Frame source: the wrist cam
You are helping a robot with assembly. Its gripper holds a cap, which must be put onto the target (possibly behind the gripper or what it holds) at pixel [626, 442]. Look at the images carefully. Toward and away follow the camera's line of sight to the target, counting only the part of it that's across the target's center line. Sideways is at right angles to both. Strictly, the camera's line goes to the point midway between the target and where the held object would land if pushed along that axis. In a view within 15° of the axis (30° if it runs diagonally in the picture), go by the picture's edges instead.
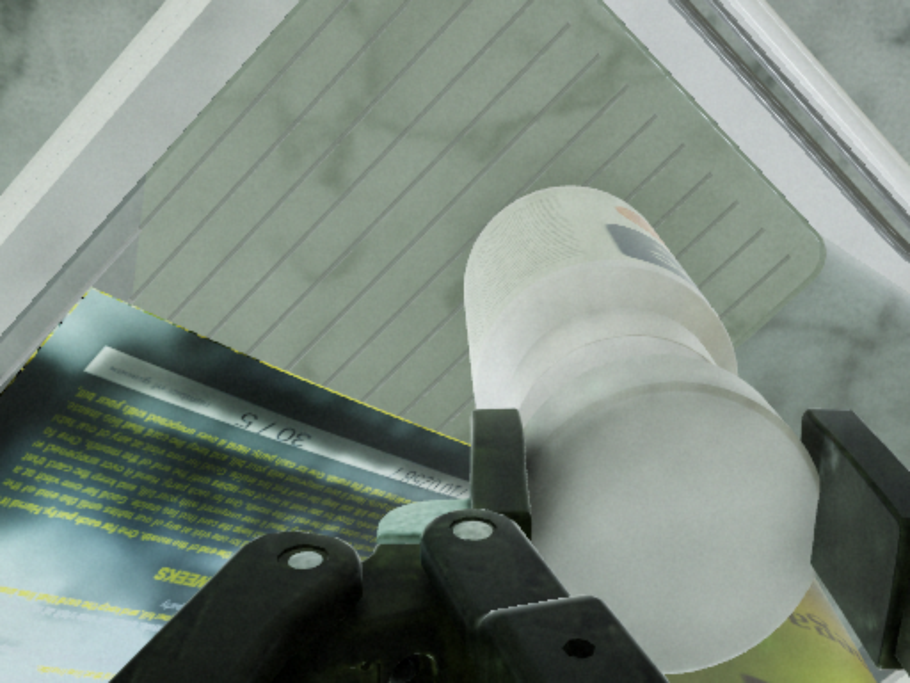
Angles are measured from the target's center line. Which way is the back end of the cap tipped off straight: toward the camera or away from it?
The back end is tipped toward the camera.

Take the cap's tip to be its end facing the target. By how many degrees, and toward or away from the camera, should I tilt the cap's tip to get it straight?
6 degrees, toward the camera.
